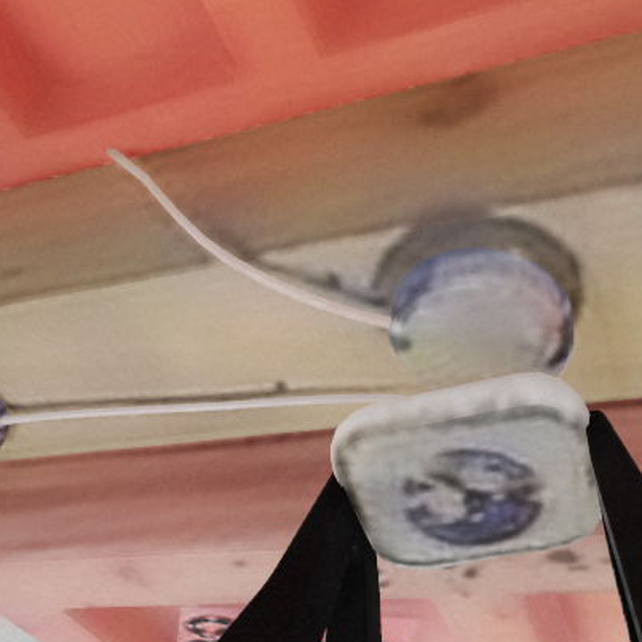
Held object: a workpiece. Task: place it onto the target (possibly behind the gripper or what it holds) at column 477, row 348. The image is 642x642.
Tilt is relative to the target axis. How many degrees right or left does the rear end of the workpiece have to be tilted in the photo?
5.1° left.
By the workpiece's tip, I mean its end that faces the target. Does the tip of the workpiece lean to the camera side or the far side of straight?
It leans to the far side, by 10.4°.
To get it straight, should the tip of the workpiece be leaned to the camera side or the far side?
Lean it 10.4° to the camera side.
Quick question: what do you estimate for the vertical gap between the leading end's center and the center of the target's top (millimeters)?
19 mm
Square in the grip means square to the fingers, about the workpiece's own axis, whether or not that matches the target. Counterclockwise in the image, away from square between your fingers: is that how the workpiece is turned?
Yes
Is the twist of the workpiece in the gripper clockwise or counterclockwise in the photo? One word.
counterclockwise
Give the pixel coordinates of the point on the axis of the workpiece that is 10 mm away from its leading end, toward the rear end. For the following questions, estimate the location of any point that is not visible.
[471, 495]
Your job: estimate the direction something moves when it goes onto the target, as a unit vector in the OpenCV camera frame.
[0.11, -0.79, 0.60]
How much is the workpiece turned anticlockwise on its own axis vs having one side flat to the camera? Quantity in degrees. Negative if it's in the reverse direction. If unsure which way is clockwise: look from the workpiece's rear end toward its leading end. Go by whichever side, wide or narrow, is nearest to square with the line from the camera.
13.2
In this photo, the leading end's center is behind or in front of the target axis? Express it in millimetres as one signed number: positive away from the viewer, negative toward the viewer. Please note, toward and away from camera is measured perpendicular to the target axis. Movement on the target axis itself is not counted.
9
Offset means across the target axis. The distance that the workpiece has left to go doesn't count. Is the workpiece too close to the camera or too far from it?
Too far
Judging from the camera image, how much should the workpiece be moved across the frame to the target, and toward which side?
1 mm toward the left
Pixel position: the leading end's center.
[470, 456]
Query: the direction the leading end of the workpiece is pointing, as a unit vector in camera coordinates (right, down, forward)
[0.02, -0.68, 0.74]
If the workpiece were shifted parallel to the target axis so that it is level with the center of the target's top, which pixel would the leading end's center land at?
[478, 379]
